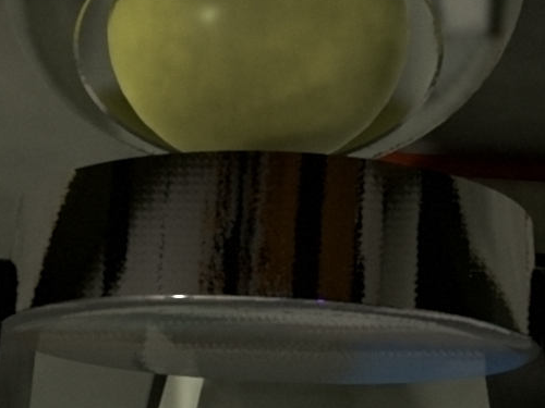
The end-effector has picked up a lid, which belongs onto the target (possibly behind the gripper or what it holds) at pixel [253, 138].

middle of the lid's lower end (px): [267, 235]
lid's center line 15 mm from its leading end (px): [263, 355]
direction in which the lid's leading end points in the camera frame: [0.05, -0.95, 0.32]
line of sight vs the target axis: 54 degrees
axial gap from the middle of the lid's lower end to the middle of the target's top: 12.6 mm
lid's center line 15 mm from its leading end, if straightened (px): [264, 346]
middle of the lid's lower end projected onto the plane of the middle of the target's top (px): [269, 154]
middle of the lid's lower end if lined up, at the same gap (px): [250, 220]

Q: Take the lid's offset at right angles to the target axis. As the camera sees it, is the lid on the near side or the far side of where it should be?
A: the far side

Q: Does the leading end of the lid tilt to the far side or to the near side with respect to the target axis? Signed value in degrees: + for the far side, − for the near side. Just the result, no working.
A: -15

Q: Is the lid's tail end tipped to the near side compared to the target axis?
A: no
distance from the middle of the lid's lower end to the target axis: 4.2 mm
